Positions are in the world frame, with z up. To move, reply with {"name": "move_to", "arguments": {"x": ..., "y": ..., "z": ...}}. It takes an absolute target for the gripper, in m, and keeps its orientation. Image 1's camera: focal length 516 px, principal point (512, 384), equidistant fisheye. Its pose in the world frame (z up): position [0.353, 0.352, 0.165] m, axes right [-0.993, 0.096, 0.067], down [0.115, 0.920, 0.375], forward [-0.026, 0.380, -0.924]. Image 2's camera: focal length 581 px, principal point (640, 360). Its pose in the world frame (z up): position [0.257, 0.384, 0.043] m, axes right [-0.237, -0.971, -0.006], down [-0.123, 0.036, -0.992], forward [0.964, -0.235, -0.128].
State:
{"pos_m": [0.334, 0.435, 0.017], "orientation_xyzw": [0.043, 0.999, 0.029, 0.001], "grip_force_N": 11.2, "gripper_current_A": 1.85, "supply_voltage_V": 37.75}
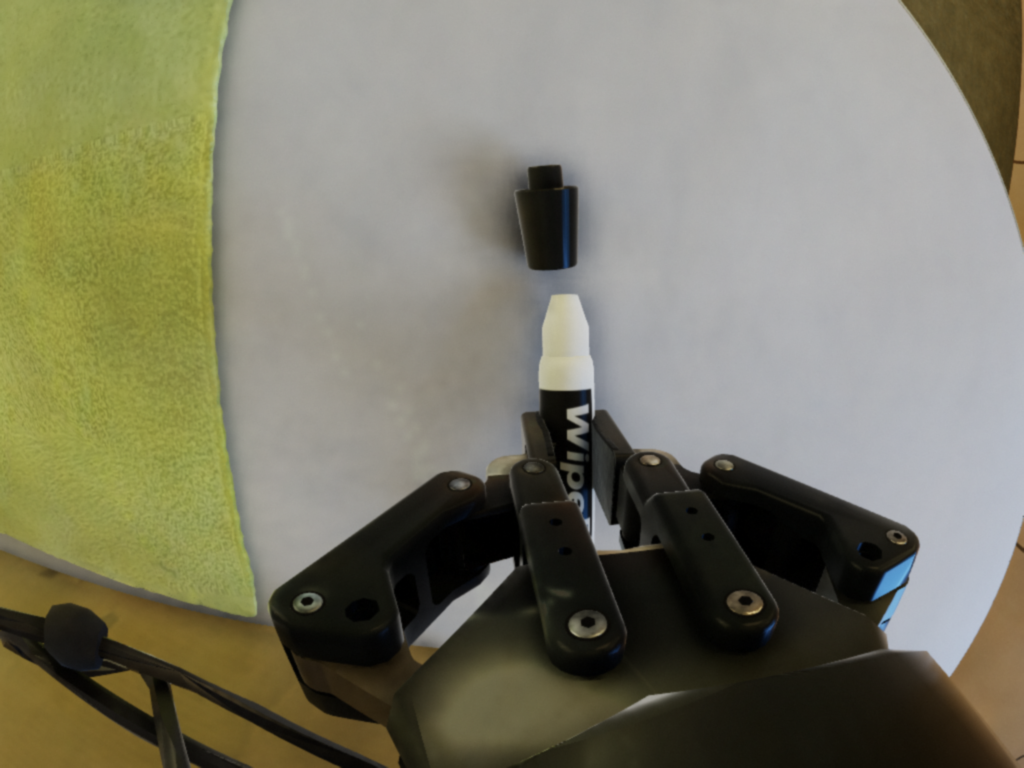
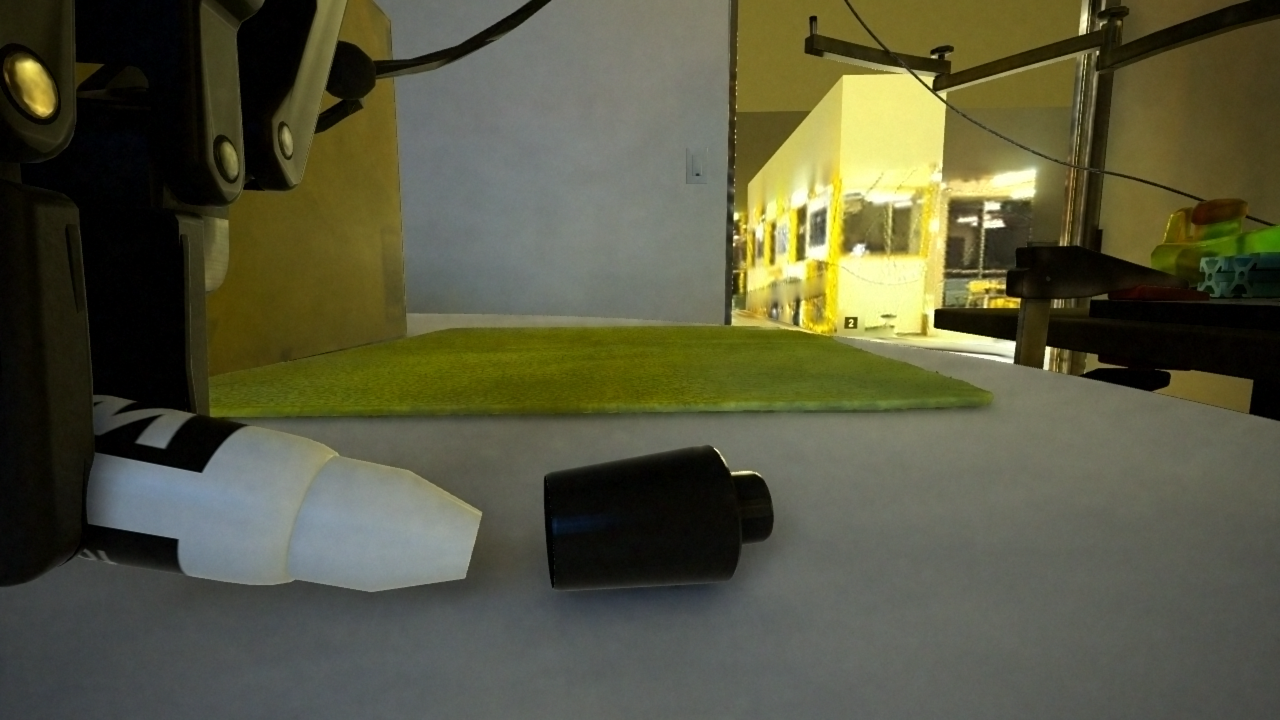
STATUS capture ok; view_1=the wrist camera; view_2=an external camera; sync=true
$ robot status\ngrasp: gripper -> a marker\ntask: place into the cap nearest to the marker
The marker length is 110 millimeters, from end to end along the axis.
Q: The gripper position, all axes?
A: [0.334, 0.435, 0.017]

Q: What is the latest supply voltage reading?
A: 37.75 V

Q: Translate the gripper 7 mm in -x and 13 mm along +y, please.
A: {"name": "move_to", "arguments": {"x": 0.327, "y": 0.448, "z": 0.017}}
